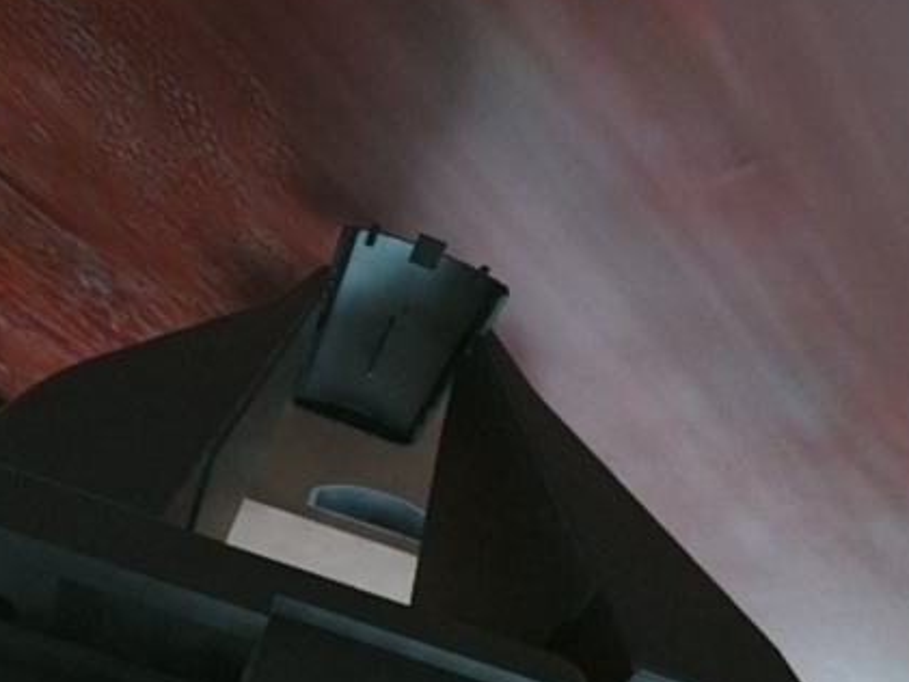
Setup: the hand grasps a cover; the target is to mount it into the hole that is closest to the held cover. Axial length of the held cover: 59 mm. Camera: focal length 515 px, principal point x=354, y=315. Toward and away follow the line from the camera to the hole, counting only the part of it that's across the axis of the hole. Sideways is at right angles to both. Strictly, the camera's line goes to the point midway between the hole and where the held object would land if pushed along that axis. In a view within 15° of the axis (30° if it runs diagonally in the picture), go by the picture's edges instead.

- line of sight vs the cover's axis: 41°
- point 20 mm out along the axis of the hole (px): x=401, y=475
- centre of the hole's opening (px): x=381, y=510
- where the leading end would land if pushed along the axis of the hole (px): x=333, y=467

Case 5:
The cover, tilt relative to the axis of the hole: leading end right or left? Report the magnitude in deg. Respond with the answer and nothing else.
left, 3°

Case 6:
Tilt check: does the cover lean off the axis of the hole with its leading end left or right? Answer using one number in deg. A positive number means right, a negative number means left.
-3
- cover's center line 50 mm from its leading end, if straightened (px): x=402, y=278
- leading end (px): x=351, y=418

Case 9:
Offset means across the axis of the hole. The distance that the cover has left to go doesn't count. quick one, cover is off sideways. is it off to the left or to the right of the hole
to the left

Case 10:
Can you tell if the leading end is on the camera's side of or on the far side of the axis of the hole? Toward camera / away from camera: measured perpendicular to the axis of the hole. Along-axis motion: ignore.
far side

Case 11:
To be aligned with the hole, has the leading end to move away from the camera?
no

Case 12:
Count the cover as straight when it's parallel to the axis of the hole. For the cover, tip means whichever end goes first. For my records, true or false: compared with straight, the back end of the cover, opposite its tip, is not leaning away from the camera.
False

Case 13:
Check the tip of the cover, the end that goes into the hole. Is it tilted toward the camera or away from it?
Toward the camera
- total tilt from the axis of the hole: 4°
